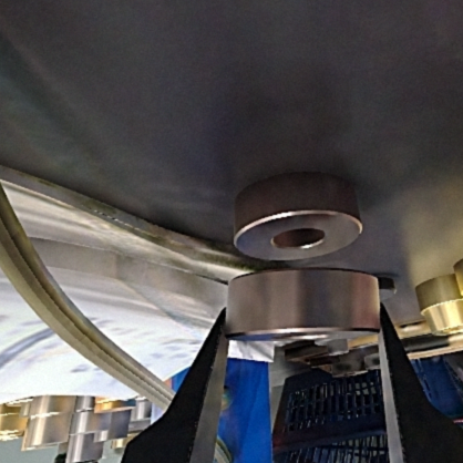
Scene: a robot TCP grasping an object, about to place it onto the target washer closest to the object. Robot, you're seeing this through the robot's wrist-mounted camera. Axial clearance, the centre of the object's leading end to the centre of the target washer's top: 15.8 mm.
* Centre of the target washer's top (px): (299, 239)
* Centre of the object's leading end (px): (304, 281)
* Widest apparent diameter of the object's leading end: 149 px
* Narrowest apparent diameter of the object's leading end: 25 px
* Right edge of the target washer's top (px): (362, 231)
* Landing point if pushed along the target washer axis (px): (299, 225)
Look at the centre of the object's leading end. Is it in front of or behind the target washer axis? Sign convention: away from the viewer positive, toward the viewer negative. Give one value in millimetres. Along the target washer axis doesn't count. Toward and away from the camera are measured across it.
-11.0
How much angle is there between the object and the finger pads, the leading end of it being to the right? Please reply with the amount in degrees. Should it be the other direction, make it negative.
0
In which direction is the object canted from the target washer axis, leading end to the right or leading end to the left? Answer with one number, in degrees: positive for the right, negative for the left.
6
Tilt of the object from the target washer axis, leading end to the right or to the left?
Right
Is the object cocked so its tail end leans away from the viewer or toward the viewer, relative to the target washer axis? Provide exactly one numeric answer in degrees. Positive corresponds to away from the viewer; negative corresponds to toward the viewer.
6
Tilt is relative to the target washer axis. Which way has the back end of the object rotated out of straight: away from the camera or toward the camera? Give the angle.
Away from the camera, 6°
